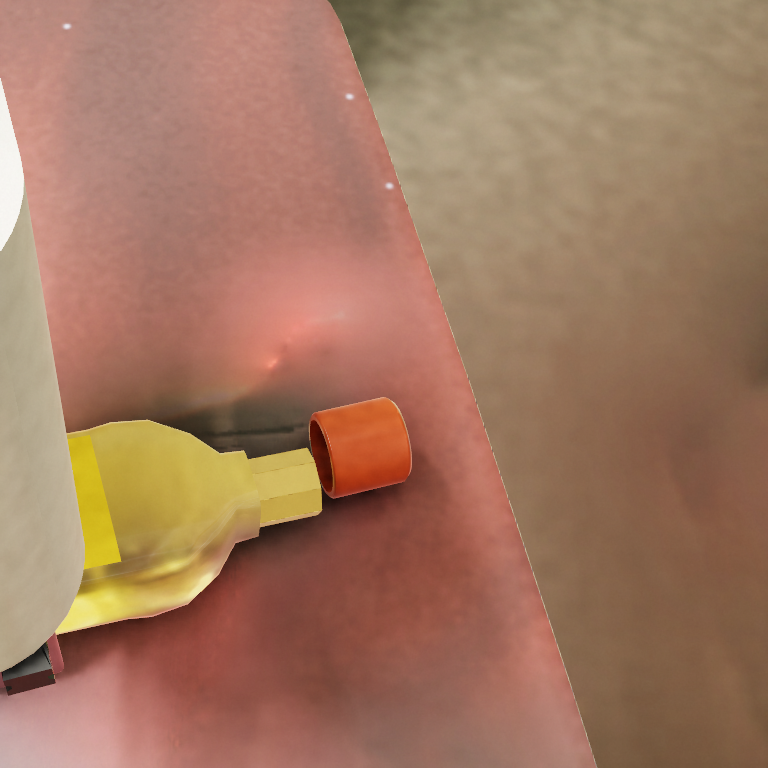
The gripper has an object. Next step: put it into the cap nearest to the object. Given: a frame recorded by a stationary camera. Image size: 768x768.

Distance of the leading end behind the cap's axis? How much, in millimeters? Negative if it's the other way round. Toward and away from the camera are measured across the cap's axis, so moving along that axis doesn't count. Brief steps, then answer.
Leading end at (312, 481), cap at (321, 456)
Gap along the axis ≈ 4.1 mm
Pushed straight in, it lands at (329, 477)
Its miss has a component of 3.2 px toward the viewer
Scale that way ≈ 0.94 px/mm
Offset = 3.2 / 0.94 = 3.4 mm
So: -3.4

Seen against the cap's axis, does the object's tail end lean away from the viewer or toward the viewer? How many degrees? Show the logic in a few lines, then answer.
Leading end at (312, 481)
30 mm back along its center line: (183, 507)
If it were straight, that would be at (184, 511)
The difference has a component of 0.2 px toward the viewer
At about 0.55 px/mm, that's 0.2 / 0.55 = 0.4 mm
Its tail end leans asin(0.4 / 30) = 1° that way, so its leading end points away from the viewer
So: toward, 1°

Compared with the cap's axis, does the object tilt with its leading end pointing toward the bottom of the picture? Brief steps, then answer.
Leading end at (312, 481)
30 mm back along its center line: (183, 507)
If it were straight, that would be at (184, 511)
The difference has a component of 4.3 px toward the top of the picture
At about 4.49 px/mm, that's 4.3 / 4.49 = 1.0 mm
Its tail end leans asin(1.0 / 30) = 2° that way, so its leading end points toward the bottom of the picture
So: yes

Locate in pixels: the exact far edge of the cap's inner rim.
(313, 458)

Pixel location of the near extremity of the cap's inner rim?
(329, 454)

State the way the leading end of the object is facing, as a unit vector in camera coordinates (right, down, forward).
[0.95, -0.18, 0.27]

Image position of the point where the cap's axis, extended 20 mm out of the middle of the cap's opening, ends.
(237, 475)
